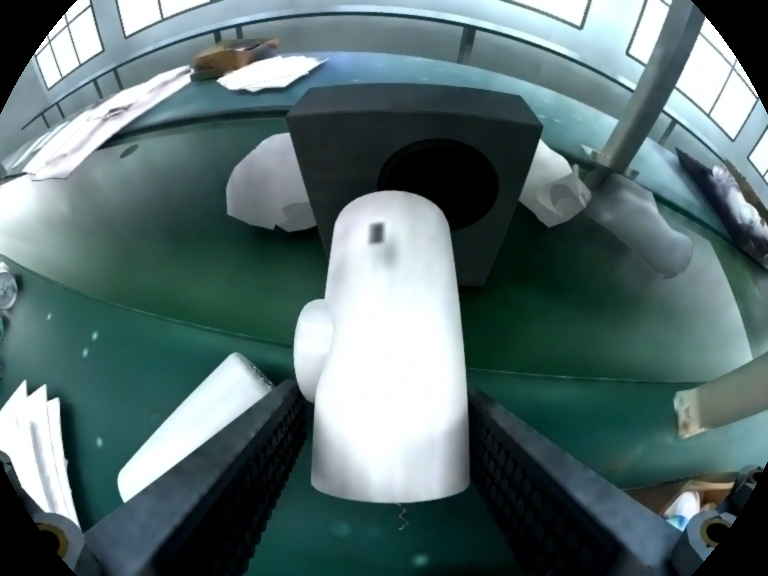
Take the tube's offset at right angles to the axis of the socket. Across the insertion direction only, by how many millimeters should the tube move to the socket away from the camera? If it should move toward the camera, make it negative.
-3.4 mm
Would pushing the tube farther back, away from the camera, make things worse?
Yes
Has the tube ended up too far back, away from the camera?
Yes
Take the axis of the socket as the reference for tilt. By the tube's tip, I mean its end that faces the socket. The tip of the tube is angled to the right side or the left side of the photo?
It is angled to the left side.
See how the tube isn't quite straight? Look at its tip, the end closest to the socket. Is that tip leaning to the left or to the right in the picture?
Left
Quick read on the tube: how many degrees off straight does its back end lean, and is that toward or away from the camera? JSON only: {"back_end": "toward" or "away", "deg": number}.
{"back_end": "away", "deg": 3}
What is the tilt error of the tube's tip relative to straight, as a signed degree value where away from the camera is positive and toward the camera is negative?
-3°
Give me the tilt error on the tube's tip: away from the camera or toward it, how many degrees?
Toward the camera, 3°
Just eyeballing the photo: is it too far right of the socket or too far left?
It's too far left.
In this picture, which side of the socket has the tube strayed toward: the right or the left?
It has strayed toward the left.
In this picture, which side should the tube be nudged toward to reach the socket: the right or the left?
It should be nudged toward the right.
